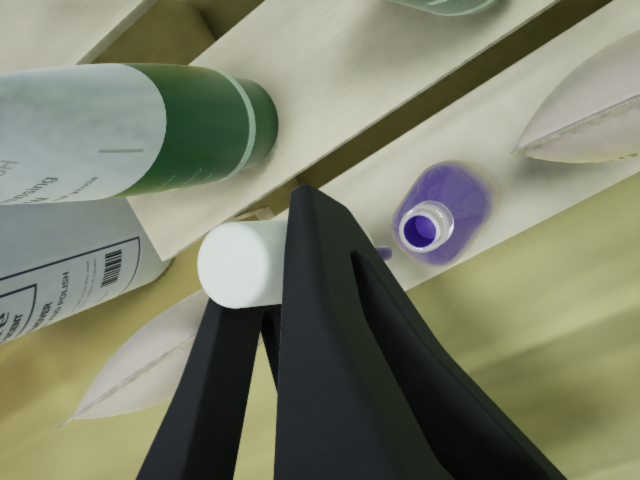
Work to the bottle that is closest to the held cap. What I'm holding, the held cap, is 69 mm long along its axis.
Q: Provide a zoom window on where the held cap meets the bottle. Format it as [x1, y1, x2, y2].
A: [380, 180, 480, 280]
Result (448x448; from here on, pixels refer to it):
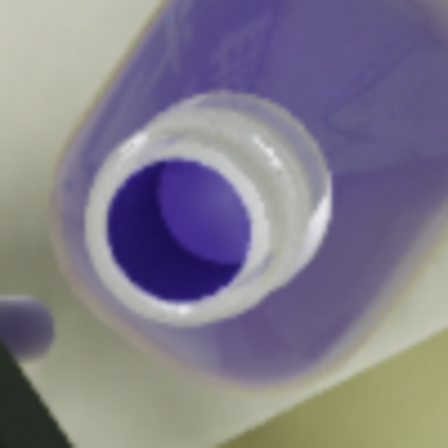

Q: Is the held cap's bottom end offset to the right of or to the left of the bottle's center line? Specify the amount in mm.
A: left, 4 mm

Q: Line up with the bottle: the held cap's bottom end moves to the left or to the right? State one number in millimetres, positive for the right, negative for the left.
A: 4

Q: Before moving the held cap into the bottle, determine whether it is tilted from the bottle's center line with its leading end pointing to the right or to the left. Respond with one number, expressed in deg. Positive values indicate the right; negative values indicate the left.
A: 5

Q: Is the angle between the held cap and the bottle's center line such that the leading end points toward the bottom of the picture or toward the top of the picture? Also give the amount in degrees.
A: down, 10°

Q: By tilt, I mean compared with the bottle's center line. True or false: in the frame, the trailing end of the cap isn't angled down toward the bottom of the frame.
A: True

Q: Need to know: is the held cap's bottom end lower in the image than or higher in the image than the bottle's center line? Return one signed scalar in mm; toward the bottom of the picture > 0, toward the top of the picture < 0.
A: 3

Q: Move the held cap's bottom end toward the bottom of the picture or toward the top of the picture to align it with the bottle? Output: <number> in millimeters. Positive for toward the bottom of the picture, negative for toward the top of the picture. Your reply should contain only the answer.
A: -3

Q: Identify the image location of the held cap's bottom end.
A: (31, 330)

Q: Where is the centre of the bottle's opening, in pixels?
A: (177, 231)

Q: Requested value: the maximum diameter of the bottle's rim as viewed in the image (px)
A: 147 px

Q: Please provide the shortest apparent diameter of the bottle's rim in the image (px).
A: 139 px

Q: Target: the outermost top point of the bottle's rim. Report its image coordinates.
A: (180, 158)

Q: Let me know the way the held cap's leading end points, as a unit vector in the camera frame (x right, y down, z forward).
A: [0.46, -0.01, 0.89]

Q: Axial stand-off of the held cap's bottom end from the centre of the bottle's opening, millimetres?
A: 18 mm

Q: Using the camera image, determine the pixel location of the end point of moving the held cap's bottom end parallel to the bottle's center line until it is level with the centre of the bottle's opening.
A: (115, 268)
